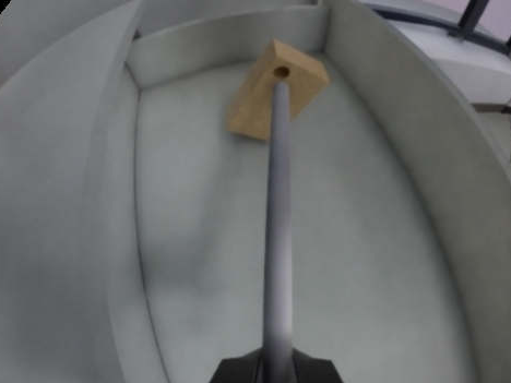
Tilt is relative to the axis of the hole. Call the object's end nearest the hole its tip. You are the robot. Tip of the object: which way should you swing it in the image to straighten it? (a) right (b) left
b

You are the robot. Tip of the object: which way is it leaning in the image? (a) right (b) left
a

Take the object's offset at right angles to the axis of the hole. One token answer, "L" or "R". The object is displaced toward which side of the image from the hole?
L

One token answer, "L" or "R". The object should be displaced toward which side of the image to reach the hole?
R

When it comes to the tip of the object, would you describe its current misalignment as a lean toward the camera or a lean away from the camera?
Away

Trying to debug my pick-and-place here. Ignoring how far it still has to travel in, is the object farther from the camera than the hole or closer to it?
Farther

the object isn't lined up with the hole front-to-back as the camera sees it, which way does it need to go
forward, toward the camera
